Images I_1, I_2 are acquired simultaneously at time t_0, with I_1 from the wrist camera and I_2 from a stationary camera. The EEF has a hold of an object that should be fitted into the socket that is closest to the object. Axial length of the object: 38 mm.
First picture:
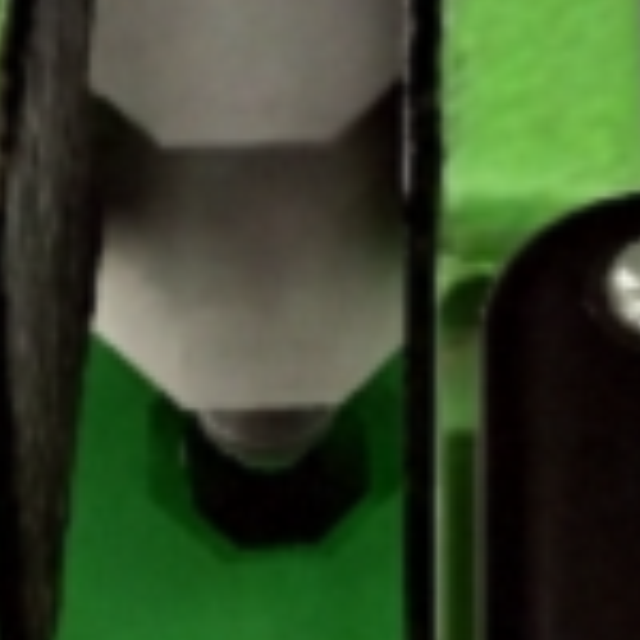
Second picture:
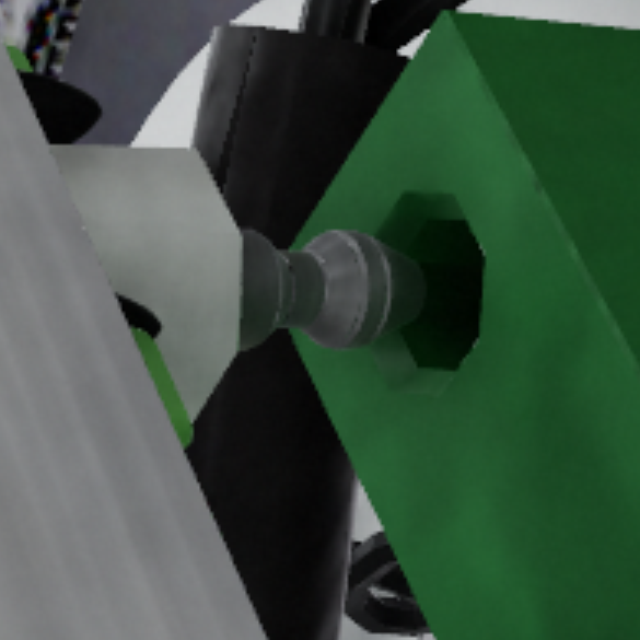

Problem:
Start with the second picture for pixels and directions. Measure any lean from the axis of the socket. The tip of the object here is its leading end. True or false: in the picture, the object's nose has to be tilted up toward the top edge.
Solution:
False

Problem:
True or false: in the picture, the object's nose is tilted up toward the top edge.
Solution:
True
